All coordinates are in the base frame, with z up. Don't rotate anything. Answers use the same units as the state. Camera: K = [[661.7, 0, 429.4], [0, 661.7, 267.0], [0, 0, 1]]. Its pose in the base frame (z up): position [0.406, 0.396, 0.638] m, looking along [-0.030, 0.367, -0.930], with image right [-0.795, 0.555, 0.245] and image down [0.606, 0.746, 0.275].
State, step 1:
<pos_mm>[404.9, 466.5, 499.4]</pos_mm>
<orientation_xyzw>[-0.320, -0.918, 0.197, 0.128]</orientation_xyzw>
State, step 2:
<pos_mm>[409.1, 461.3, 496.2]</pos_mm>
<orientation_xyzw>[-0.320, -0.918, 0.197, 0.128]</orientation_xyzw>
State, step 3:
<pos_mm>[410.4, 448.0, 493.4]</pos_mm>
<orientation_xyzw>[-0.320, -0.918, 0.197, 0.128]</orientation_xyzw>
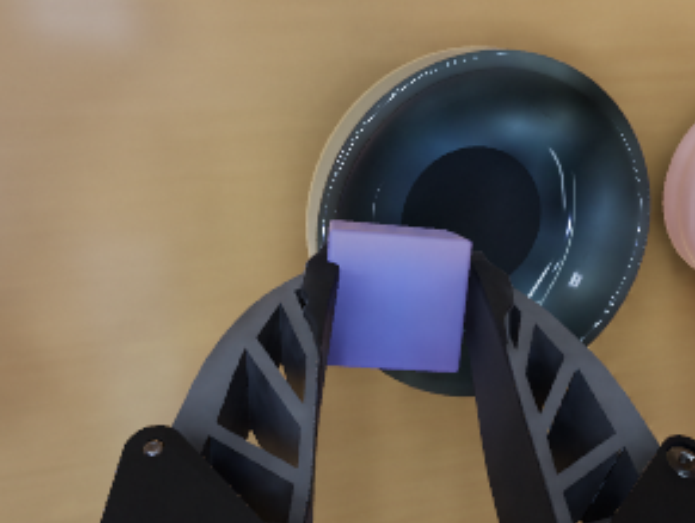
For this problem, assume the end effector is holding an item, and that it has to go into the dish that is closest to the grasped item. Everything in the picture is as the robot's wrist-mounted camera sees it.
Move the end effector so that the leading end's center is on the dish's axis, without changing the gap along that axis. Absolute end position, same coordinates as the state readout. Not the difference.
[379.9, 459.2, 493.4]
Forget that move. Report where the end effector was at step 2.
[409.1, 461.3, 496.2]
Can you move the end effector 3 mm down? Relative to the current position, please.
[0.0, 0.0, -3.0]
